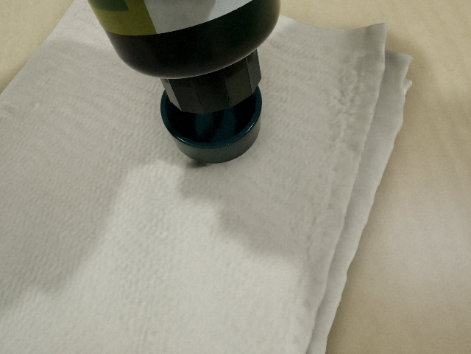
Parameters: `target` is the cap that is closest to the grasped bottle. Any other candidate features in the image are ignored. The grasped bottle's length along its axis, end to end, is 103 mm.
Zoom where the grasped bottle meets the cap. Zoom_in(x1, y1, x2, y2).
zoom_in(110, 0, 360, 250)
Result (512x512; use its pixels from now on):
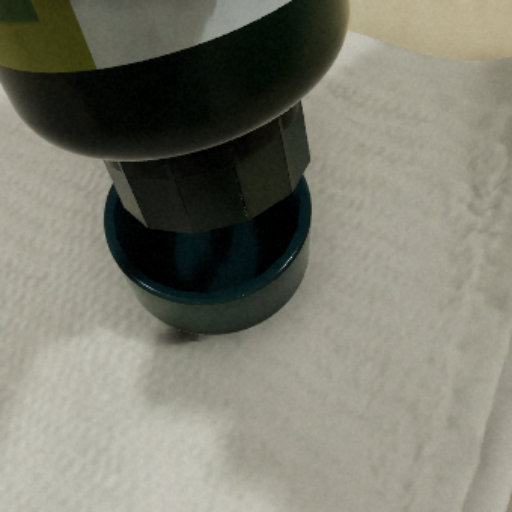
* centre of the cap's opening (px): (206, 207)
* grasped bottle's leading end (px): (214, 169)
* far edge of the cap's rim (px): (190, 132)
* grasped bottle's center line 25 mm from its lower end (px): (168, 16)
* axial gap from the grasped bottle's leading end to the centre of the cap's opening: 8.8 mm
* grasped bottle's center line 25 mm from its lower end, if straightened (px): (190, 52)
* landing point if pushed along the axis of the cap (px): (220, 199)
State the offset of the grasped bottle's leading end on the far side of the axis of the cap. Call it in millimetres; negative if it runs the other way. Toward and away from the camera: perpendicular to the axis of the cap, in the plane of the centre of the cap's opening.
1.1
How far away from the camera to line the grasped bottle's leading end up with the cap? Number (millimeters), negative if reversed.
-1.1
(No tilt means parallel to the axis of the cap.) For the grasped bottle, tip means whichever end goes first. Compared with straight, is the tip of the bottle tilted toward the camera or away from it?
The tip is tilted 21° toward the camera.
